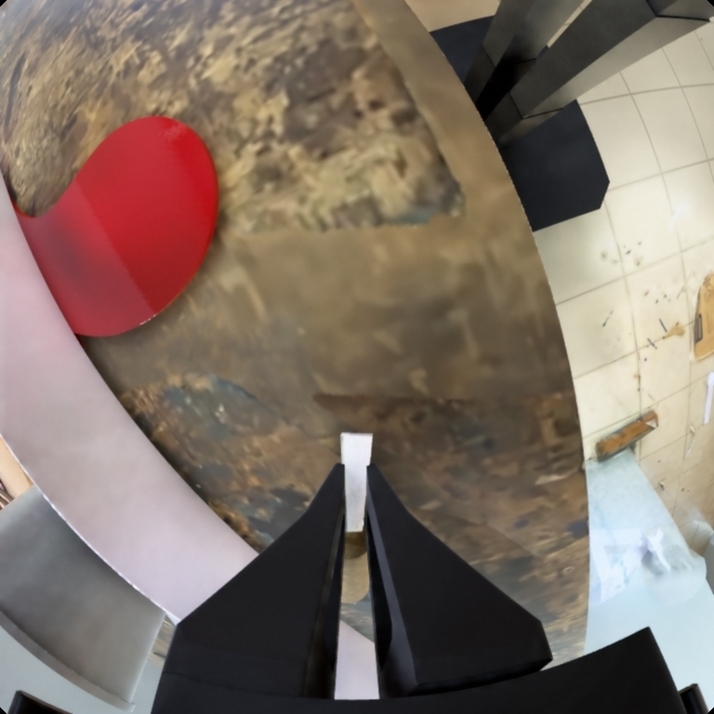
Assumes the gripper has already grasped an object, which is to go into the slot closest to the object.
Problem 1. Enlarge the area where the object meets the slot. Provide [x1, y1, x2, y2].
[310, 460, 410, 560]
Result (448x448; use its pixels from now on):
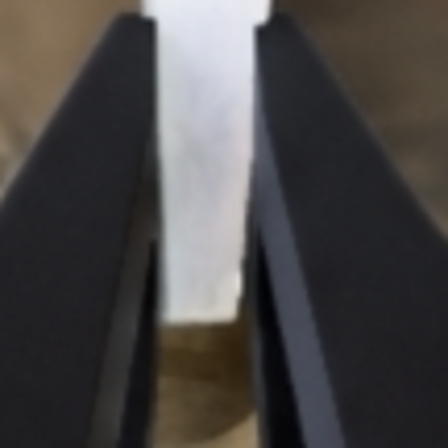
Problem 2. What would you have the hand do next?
Swing the object's rear end 11.5 degrees toward the camera, pivoting on its leading end. Move the object 2.3 mm left. Then slide it straight in.
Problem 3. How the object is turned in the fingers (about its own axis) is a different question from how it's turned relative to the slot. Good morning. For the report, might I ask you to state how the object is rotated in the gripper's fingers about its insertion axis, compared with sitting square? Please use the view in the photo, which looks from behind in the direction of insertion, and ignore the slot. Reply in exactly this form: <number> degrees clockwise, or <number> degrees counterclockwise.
9.0 degrees clockwise
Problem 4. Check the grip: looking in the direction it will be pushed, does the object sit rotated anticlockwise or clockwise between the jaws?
It sits rotated clockwise between the jaws.
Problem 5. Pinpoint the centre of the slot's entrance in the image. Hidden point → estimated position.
(168, 361)
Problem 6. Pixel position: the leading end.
(197, 319)
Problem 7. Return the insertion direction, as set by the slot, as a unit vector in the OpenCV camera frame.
[-0.01, 0.92, 0.39]
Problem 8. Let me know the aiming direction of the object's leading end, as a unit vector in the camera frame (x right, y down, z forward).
[-0.02, 0.98, 0.20]
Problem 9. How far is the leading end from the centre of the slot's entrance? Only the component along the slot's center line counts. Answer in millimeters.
5.4 mm
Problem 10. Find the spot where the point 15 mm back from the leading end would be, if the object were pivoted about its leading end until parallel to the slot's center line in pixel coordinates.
(198, 191)
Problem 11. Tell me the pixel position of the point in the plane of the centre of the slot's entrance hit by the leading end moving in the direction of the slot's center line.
(197, 359)
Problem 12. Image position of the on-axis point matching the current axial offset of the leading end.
(167, 321)
